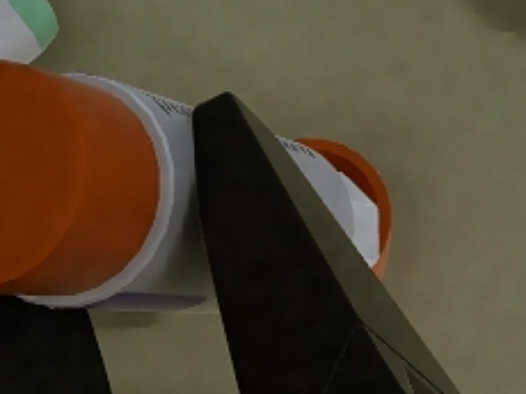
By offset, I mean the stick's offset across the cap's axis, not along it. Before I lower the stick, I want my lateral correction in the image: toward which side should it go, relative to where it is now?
The left.

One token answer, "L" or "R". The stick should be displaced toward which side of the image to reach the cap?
L

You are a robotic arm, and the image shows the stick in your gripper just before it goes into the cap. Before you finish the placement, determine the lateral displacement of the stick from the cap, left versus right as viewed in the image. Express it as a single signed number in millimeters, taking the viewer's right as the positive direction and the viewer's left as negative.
+1.5 mm

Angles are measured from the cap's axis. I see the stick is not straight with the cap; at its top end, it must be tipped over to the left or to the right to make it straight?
It must be tipped to the right.

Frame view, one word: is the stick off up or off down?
down

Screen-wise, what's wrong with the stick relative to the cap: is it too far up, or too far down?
It's too far down on the screen.

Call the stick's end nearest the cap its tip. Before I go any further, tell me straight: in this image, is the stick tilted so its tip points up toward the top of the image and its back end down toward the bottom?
Yes

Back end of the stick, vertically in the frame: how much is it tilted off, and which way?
10°, down
